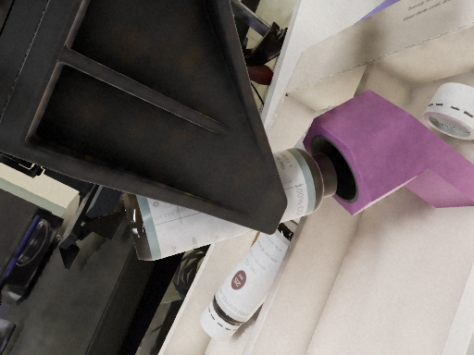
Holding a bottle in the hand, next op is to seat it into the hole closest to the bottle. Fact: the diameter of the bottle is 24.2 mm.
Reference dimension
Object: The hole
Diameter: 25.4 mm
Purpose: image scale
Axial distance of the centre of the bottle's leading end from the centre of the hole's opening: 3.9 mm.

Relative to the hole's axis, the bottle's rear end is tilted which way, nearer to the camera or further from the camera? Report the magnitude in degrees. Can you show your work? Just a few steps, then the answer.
If it were straight, the bottle would be seen about 68° from end-on
It's seen about 63° from end-on
Its rear end leans 68 - 63 = 5° nearer to the camera, so its leading end points further from the camera
=> Nearer, 5°
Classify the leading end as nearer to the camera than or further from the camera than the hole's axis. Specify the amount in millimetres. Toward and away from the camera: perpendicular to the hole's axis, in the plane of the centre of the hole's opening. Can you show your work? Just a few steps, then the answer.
Leading end at (325, 174), hole at (333, 169)
Gap along the axis ≈ 3.9 mm
Pushed straight in, it lands at (334, 169)
Its miss has a component of 0.9 px nearer to the camera
Scale that way ≈ 1.1 px/mm
Offset = 0.9 / 1.1 = 0.8 mm
=> Nearer, 0.8 mm
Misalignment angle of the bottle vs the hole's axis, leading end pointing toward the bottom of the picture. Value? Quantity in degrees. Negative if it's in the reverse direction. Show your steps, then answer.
Leading end at (325, 174)
50 mm back along its center line: (191, 210)
If it were straight, that would be at (203, 243)
The difference has a component of 33.5 px toward the top of the picture
At about 3.01 px/mm, that's 33.5 / 3.01 = 11.1 mm
Its rear end leans asin(11.1 / 50) = 13° that way, so its leading end points toward the bottom of the picture
=> 13
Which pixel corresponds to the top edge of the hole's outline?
(315, 139)
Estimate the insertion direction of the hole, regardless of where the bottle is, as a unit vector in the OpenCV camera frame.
[0.86, -0.47, 0.19]
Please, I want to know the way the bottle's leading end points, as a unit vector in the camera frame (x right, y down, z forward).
[0.93, -0.24, 0.26]
